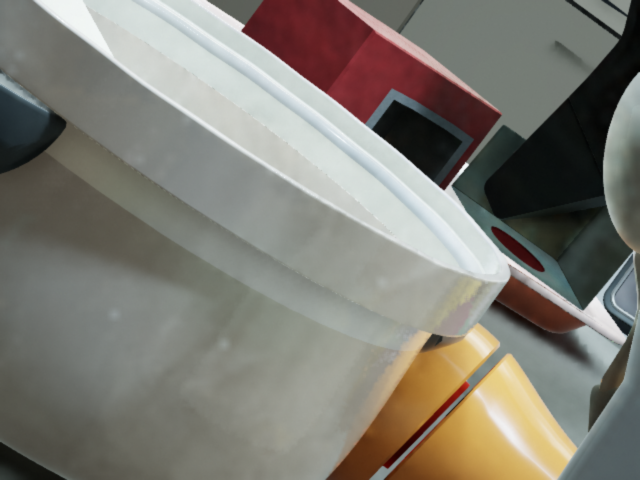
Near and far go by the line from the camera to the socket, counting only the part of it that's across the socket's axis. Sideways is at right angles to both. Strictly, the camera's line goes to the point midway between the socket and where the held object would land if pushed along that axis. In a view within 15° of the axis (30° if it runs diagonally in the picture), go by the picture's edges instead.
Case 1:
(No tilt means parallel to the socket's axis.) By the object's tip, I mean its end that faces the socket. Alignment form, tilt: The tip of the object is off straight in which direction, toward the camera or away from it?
The tip is off straight by 6.9° toward the camera.

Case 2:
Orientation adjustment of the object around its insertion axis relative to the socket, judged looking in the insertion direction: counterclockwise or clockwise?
counterclockwise

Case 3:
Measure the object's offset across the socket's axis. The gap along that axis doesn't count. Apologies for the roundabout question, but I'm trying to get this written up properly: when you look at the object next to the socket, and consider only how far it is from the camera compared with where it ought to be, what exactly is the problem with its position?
It's too close to the camera

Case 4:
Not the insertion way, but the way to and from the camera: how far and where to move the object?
5.7 mm farther from the camera

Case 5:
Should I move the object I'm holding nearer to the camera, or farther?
I should move it farther.

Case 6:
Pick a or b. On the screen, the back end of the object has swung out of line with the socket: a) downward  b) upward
b

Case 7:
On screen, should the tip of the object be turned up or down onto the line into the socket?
up

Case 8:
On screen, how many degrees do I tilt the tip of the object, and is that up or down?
3.9°, up

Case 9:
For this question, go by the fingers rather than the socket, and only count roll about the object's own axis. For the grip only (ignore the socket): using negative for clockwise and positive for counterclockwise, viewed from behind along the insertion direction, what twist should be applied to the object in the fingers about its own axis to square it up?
13.8°

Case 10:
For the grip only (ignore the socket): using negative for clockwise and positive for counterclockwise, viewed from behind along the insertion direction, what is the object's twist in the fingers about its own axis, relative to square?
-13.8°

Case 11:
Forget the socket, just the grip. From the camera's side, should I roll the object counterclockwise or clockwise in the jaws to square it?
counterclockwise

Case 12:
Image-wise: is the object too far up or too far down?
Too far up
